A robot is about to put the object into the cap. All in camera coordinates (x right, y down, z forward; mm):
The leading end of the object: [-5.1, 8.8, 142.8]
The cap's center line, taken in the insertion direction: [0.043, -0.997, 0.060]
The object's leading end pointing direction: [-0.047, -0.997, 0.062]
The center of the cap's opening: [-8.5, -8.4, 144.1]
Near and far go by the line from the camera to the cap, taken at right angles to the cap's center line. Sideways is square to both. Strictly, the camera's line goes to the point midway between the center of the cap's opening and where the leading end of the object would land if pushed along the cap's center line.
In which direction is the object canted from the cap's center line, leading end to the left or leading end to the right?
left
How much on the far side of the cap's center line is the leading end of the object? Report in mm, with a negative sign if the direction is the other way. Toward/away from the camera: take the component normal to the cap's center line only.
-0.5
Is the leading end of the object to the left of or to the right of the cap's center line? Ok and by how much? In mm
4.2 mm right
